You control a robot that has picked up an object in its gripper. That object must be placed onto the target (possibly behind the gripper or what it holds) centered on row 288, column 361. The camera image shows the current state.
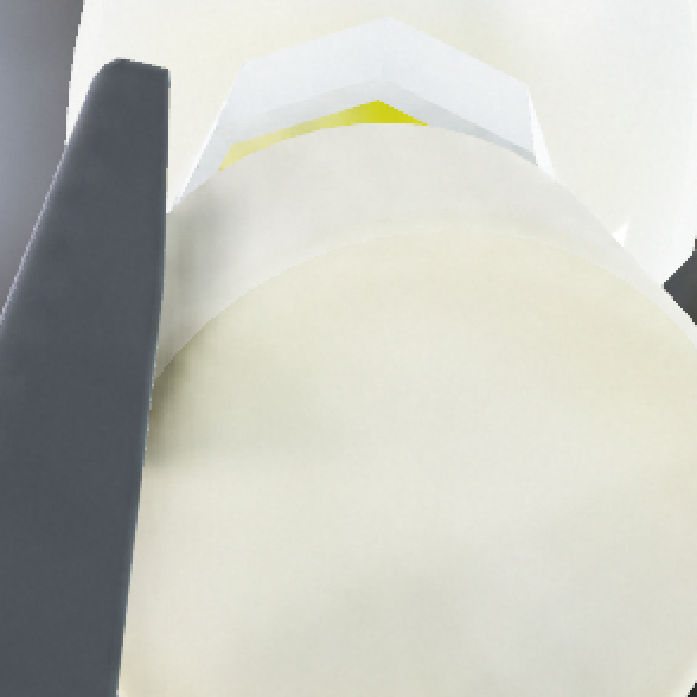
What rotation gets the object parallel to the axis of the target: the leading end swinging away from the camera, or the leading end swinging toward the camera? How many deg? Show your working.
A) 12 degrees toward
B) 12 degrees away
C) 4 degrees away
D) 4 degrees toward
Leading end at (371, 404)
20 mm back along its center line: (429, 547)
If it were straight, that would be at (354, 570)
The difference has a component of 28.1 px toward the camera
At about 18.15 px/mm, that's 28.1 / 18.15 = 1.5 mm
Its rear end leans asin(1.5 / 20) = 4° that way, so its leading end points away from the camera
Final answer: D
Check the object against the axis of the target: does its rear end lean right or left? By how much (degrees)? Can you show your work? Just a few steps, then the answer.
Leading end at (371, 404)
20 mm back along its center line: (429, 547)
If it were straight, that would be at (354, 570)
The difference has a component of 72.1 px right
At about 20.39 px/mm, that's 72.1 / 20.39 = 3.5 mm
Its rear end leans asin(3.5 / 20) = 10° that way, so its leading end points left
Final answer: Right, 10 degrees
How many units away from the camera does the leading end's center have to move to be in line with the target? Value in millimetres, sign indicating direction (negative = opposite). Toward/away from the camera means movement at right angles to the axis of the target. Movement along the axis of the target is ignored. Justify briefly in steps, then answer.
Leading end at (371, 404), target at (361, 288)
Gap along the axis ≈ 14.1 mm
Pushed straight on, it lands at (379, 317)
Its miss has a component of 26.3 px away from the camera
Scale that way ≈ 14.31 px/mm
Offset = 26.3 / 14.31 = 1.8 mm
Final answer: -1.8
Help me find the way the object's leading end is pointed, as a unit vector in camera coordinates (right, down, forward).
[-0.13, -0.27, 0.95]
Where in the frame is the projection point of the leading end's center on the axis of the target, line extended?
(350, 373)
